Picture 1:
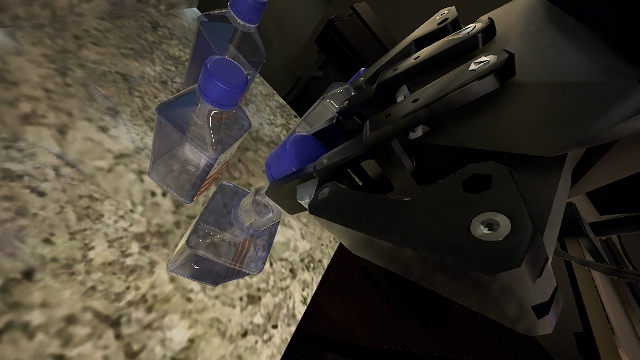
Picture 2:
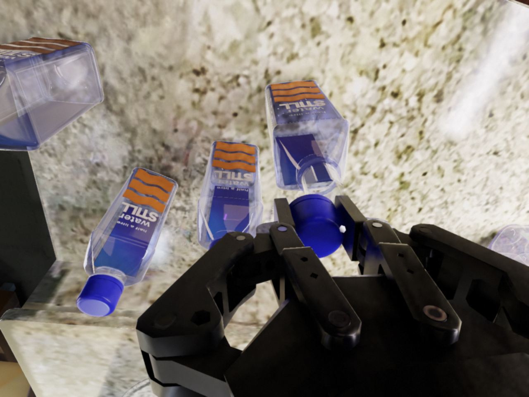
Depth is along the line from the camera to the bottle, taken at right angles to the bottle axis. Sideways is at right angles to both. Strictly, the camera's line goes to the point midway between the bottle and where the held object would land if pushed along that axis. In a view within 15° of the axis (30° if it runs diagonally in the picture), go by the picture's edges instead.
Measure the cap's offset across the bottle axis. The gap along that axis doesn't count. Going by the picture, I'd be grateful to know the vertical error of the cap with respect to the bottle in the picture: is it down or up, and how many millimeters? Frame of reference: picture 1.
Up, 6.6 mm
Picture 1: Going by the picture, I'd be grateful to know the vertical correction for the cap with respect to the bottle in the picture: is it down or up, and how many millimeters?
Down, 6.6 mm
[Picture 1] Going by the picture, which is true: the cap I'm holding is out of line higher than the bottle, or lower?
higher
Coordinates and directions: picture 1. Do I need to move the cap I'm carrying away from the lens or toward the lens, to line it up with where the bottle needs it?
I need to move it toward the lens.
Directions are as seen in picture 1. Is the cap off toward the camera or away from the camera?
away from the camera
